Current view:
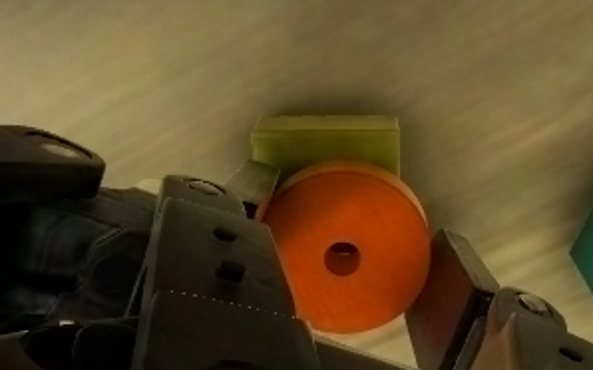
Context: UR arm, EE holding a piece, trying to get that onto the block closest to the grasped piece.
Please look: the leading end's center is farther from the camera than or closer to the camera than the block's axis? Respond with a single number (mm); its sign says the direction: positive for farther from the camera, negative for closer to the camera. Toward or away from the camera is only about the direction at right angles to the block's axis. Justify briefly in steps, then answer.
Leading end at (344, 238), block at (327, 196)
Gap along the axis ≈ 3.8 mm
Pushed straight on, it lands at (345, 230)
Its miss has a component of 32.5 px farther from the camera
Scale that way ≈ 4.03 px/mm
Offset = 32.5 / 4.03 = 8.1 mm
So: 8.1
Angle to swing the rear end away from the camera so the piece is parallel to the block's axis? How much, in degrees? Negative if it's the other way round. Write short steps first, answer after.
If it were straight, the piece would be seen about 28° from end-on
It's seen about 23° from end-on
Its rear end leans 28 - 23 = 5° closer to the camera, so its leading end points farther from the camera
So: 5
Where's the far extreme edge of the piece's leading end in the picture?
(336, 311)
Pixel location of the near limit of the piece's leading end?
(354, 158)
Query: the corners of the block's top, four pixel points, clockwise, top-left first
(248, 131), (400, 129), (399, 255), (261, 257)
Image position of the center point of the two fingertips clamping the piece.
(343, 239)
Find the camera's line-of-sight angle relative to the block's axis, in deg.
24°
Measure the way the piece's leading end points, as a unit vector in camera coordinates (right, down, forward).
[-0.03, -0.33, 0.94]
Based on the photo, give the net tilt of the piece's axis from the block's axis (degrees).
5°
